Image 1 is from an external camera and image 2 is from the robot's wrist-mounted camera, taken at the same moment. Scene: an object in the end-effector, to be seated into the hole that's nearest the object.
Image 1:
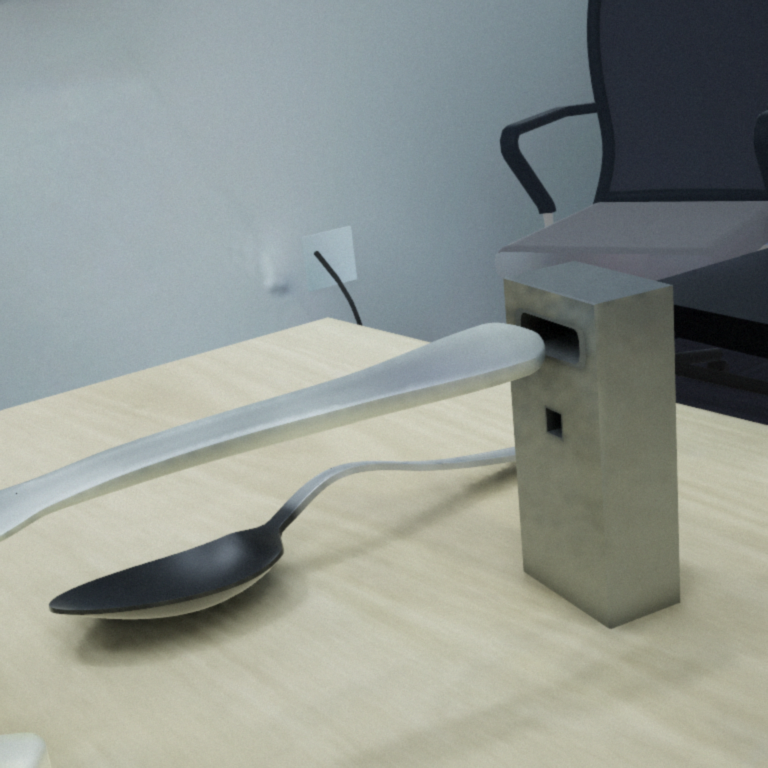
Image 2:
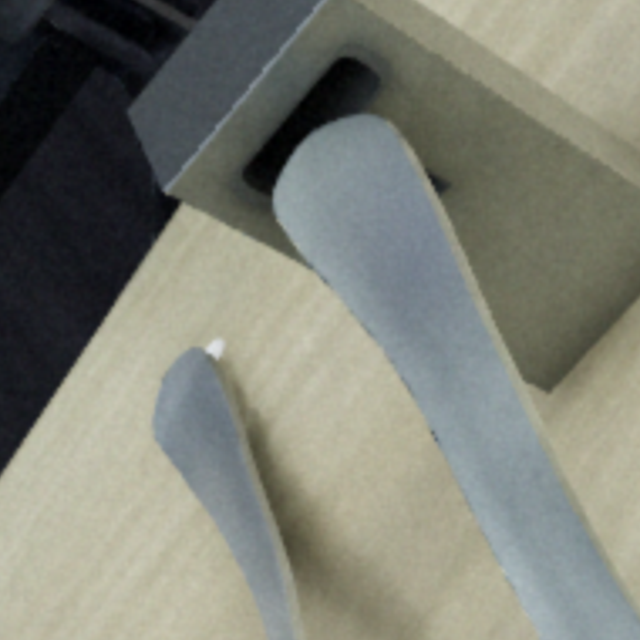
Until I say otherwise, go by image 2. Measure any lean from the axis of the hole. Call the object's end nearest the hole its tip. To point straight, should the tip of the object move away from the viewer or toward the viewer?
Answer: away
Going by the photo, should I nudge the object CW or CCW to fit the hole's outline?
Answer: Nudge it 14° CCW.
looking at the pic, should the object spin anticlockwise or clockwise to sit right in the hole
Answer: anticlockwise
